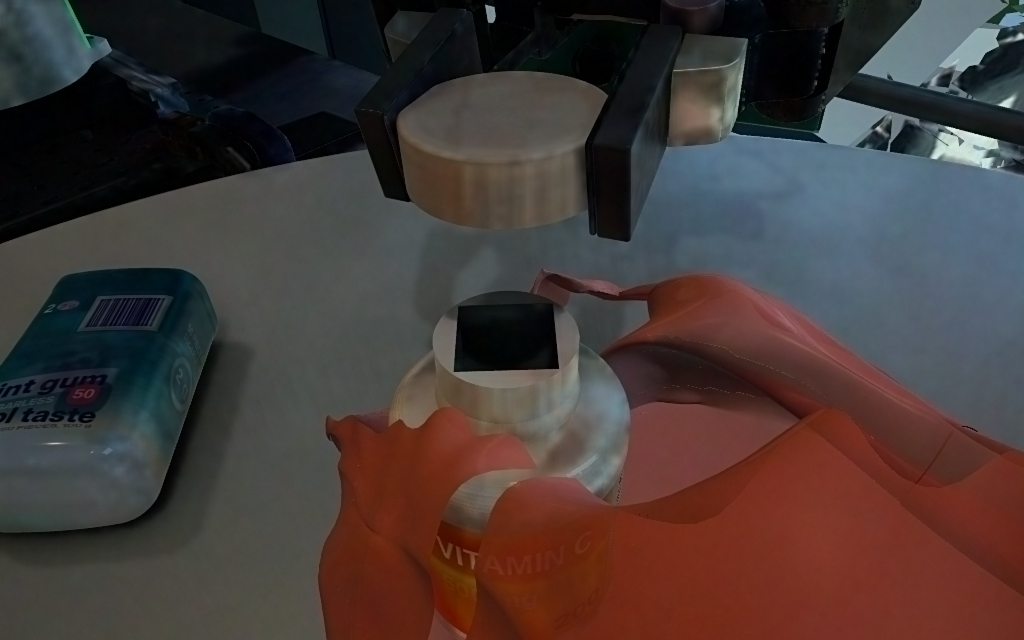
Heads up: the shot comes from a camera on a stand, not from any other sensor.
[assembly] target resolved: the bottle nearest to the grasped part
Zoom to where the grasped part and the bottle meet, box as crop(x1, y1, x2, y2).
crop(300, 0, 790, 490)
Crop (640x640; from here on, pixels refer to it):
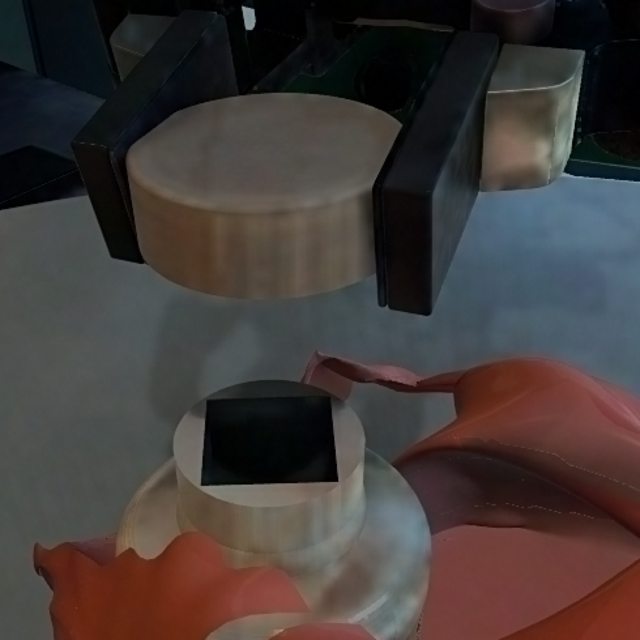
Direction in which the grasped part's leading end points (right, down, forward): [0.04, 0.77, 0.63]
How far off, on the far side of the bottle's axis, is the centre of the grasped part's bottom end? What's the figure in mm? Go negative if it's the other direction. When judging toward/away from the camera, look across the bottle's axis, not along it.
9.4
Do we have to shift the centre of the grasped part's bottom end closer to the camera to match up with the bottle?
Yes
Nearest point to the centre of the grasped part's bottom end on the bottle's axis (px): (261, 261)
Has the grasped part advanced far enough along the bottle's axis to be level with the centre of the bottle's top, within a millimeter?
No
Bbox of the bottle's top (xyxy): [173, 380, 364, 507]
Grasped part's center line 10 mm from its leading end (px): (269, 162)
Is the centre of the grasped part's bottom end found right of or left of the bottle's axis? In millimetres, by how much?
Right, 1.9 mm
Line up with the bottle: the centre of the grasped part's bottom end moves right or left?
Left
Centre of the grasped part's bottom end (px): (273, 227)
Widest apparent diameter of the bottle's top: 192 px
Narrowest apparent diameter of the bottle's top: 127 px
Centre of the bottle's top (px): (269, 438)
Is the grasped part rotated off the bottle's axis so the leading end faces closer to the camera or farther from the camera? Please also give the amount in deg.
Closer, 1 degree
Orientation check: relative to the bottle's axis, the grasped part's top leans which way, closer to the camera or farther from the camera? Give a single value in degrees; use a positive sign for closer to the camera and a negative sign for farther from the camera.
-1
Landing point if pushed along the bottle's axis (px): (278, 401)
